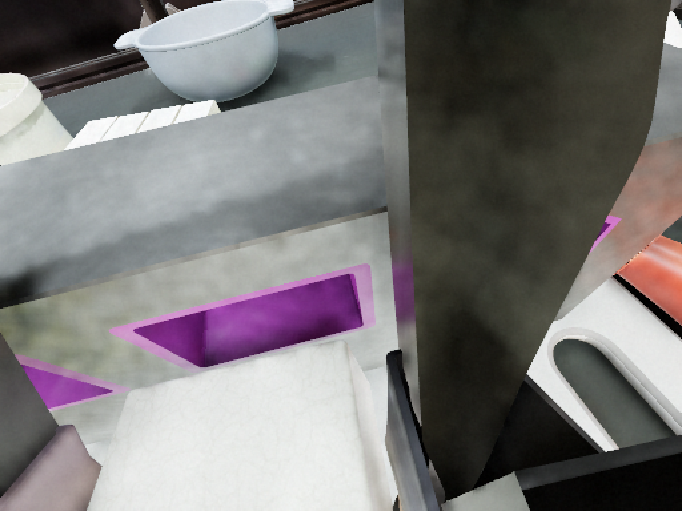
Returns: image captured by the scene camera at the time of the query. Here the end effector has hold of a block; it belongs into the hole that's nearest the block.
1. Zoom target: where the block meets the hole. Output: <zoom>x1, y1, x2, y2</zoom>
<zoom>70, 121, 460, 511</zoom>
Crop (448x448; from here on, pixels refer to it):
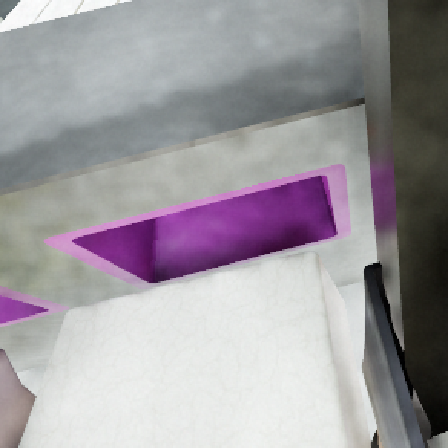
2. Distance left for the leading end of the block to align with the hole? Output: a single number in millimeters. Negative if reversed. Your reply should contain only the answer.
-2
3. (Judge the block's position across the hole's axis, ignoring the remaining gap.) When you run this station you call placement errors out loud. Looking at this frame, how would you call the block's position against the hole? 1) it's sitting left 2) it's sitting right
1
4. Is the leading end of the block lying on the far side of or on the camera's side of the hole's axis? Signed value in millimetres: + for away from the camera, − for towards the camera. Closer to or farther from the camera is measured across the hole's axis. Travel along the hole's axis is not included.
0
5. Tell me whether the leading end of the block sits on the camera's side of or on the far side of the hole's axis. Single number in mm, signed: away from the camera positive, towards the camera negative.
0
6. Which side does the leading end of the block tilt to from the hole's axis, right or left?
right
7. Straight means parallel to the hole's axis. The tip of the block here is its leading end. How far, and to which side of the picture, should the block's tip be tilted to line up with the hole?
6° to the left
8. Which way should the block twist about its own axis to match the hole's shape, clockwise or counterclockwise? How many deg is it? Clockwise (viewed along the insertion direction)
clockwise, 6°
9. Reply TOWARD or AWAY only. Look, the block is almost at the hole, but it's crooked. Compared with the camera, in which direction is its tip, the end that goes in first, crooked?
AWAY
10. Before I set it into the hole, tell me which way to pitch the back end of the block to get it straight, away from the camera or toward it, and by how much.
Away from the camera by 4°
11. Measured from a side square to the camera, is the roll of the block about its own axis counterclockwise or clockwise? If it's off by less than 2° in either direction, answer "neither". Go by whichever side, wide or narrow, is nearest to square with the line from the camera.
counterclockwise
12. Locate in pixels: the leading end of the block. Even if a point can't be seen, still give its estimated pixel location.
(219, 302)
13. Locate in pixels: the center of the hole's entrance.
(225, 237)
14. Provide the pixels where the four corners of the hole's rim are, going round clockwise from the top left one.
(68, 239), (326, 173), (337, 235), (151, 284)
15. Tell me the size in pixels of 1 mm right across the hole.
5.5
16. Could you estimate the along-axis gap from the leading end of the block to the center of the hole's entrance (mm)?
12 mm
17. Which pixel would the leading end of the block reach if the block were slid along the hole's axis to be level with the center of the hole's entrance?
(217, 237)
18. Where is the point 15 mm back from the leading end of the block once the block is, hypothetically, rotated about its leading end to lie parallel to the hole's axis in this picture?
(224, 414)
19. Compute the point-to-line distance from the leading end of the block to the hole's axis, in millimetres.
2 mm
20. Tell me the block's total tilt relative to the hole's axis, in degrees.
7°
